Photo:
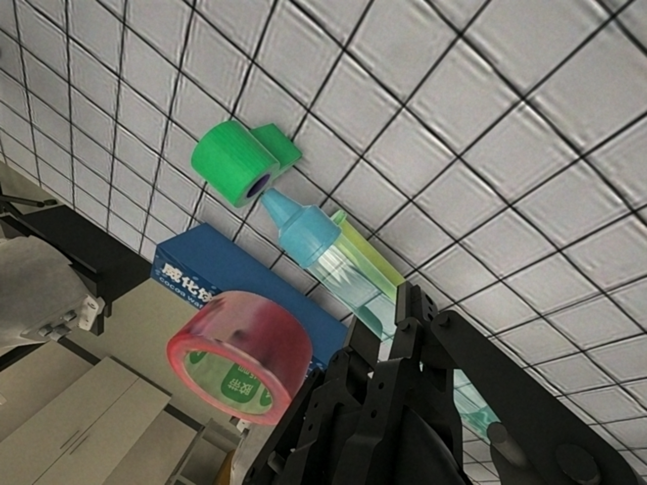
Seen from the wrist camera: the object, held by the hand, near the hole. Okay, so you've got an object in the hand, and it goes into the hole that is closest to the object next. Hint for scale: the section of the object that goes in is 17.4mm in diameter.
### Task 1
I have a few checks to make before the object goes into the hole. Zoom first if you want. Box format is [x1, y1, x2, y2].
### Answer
[230, 160, 330, 260]
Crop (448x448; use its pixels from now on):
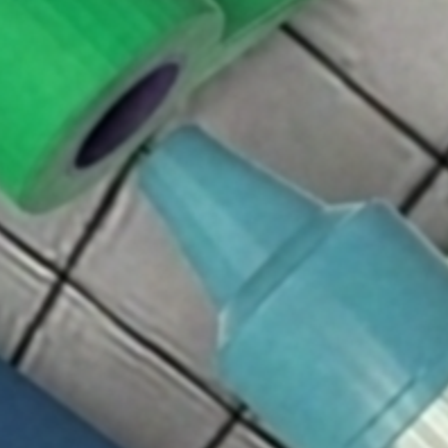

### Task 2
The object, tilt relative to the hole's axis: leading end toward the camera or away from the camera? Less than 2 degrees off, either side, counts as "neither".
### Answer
Away

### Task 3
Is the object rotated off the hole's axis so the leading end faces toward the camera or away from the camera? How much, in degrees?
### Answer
Away, 3 degrees

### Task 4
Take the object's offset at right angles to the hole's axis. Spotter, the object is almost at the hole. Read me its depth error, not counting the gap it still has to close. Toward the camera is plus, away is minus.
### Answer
+4.1 mm
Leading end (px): x=163, y=151
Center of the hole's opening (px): x=127, y=116
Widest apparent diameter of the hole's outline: 145 px
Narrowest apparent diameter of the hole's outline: 35 px
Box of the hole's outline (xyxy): [74, 62, 179, 168]
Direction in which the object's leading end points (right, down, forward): [-0.71, -0.70, -0.09]
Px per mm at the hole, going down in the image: 7.3
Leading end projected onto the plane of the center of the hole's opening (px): x=122, y=111
